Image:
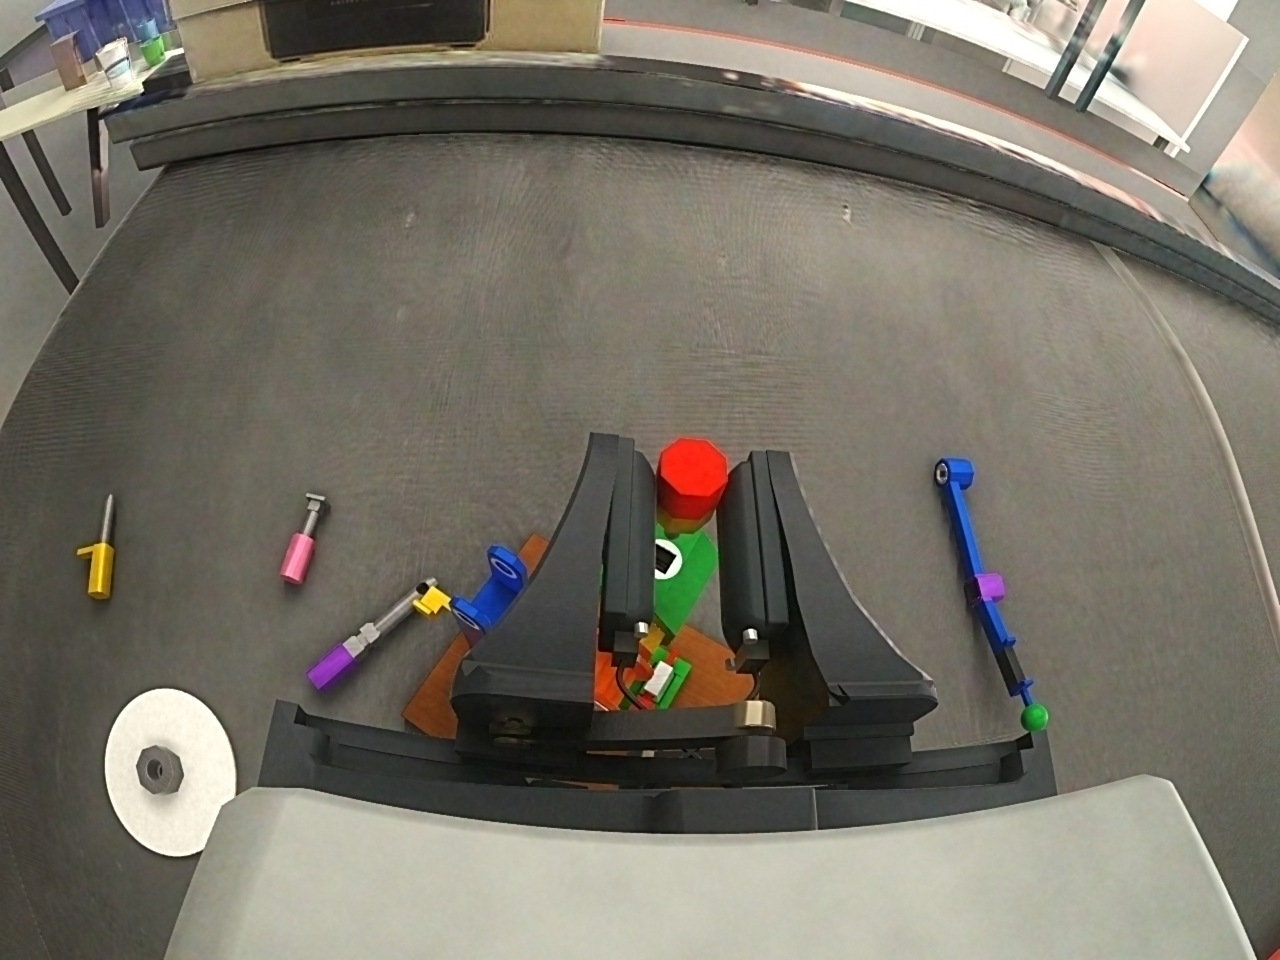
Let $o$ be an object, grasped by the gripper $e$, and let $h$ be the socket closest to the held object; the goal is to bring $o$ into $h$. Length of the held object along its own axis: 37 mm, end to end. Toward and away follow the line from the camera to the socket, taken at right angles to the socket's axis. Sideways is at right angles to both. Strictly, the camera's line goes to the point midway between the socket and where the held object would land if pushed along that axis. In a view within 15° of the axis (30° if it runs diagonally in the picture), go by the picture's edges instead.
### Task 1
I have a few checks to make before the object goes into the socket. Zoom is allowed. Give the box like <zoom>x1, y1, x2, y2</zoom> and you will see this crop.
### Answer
<zoom>580, 470, 720, 610</zoom>
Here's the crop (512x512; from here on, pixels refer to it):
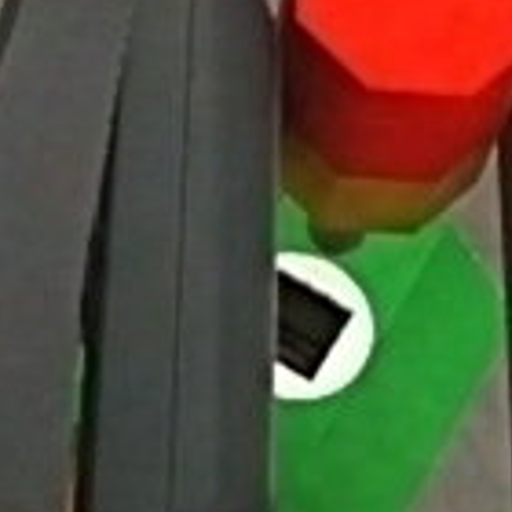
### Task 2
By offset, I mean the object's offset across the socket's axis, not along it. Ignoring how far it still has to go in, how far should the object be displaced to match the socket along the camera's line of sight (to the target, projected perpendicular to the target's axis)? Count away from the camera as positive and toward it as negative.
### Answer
-3 mm
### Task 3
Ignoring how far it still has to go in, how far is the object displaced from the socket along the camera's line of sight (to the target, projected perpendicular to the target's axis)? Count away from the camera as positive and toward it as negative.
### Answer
+3 mm
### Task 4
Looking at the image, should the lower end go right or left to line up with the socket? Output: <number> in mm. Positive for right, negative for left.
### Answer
0
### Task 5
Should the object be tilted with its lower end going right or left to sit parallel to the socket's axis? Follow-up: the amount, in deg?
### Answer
2 deg left
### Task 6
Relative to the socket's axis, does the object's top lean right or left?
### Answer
left
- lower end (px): [332, 236]
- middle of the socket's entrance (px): [295, 325]
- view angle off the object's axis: 28 deg
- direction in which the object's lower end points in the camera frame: [-0.11, 0.51, 0.85]
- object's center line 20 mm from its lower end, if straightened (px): [380, 121]
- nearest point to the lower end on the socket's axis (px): [320, 265]
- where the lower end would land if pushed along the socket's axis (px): [307, 297]
